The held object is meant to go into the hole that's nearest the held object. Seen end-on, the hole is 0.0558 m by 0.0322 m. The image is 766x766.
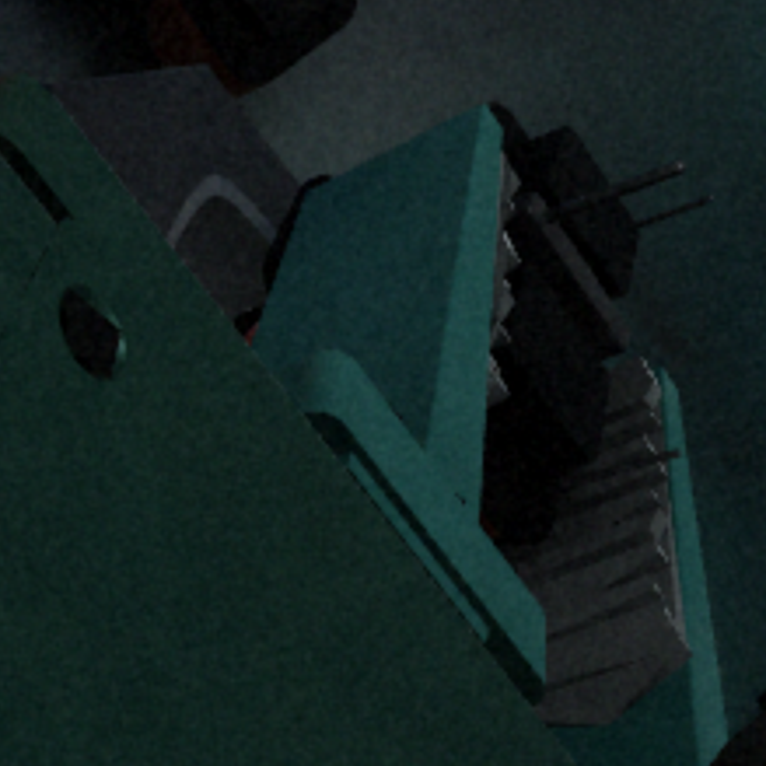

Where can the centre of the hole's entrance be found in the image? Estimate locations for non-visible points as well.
(221, 393)
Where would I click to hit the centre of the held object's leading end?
(317, 373)
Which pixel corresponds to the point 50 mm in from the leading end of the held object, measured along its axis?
(674, 246)
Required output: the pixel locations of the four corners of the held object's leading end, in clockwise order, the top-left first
(311, 164), (427, 321), (323, 622), (172, 440)
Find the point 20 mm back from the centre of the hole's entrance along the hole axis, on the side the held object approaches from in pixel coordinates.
(347, 346)
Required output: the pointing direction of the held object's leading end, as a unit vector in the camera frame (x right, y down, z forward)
[-0.79, 0.38, 0.48]
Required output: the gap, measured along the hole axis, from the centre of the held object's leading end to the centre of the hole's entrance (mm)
12.7 mm
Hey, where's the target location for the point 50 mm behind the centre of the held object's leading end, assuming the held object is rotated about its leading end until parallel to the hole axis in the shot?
(675, 240)
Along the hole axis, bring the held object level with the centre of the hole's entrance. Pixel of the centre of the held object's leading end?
(239, 402)
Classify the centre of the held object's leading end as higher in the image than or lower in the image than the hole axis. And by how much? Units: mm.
Lower, 1.8 mm
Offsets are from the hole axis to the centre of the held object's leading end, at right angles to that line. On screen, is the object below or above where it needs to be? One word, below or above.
below
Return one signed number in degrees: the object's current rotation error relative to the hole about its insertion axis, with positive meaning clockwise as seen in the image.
2
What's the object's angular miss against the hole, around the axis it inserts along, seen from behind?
2 degrees clockwise
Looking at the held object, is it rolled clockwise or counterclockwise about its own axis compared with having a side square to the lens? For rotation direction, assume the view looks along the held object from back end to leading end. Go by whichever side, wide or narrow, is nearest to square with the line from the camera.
Counterclockwise
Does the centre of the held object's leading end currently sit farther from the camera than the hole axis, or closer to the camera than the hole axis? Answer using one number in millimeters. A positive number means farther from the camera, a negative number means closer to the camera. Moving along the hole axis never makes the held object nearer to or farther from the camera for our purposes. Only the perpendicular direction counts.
3.0
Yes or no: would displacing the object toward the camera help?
Yes
